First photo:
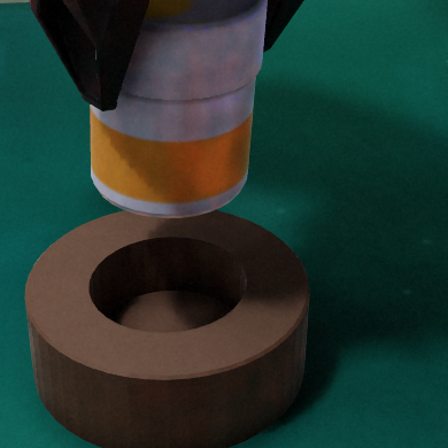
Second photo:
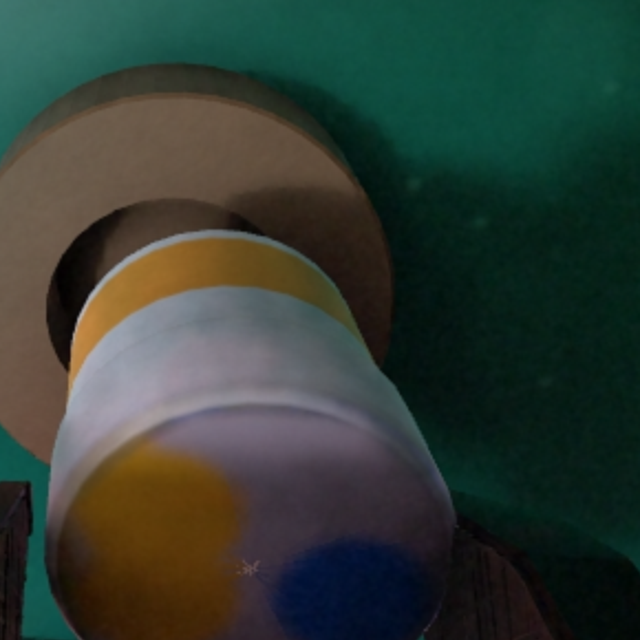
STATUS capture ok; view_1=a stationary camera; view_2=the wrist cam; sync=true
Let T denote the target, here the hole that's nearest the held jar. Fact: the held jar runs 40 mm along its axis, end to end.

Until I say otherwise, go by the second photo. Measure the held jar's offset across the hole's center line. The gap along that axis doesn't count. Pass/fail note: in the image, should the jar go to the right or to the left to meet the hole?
To the left

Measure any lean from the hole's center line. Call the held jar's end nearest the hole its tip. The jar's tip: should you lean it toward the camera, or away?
away

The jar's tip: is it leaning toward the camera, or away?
toward

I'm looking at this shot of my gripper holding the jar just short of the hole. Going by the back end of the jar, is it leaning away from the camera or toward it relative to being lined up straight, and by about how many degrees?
Away from the camera, 2°

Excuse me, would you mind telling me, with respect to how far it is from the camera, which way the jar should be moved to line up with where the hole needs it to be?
Farther from the camera

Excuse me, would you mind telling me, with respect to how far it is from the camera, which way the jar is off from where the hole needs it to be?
Too near the camera
